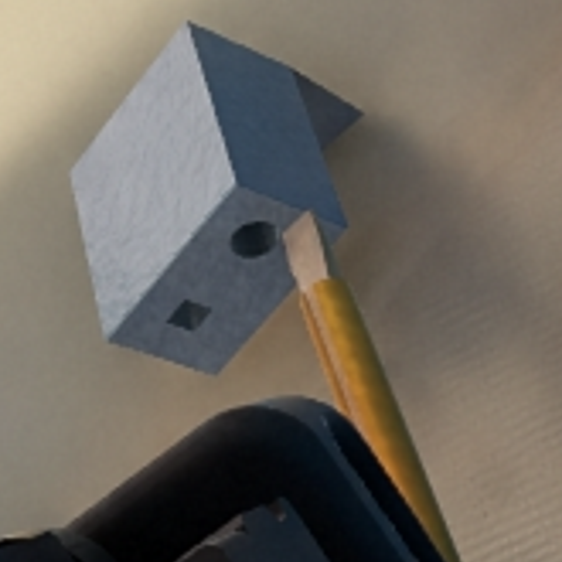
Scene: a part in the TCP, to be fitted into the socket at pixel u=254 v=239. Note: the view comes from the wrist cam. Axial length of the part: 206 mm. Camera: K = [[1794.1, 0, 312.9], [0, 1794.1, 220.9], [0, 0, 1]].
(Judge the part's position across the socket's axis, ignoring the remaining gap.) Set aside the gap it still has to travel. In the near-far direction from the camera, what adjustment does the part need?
Move it farther from the camera.
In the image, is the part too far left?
No
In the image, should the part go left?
Yes
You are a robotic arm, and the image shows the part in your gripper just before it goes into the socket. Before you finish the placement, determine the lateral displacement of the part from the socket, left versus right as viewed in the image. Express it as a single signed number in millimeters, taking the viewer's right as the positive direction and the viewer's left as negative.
+6.6 mm
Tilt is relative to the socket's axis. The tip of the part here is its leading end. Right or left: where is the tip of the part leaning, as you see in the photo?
left
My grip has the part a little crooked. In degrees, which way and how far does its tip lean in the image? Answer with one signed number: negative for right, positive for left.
4°
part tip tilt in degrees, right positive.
-4
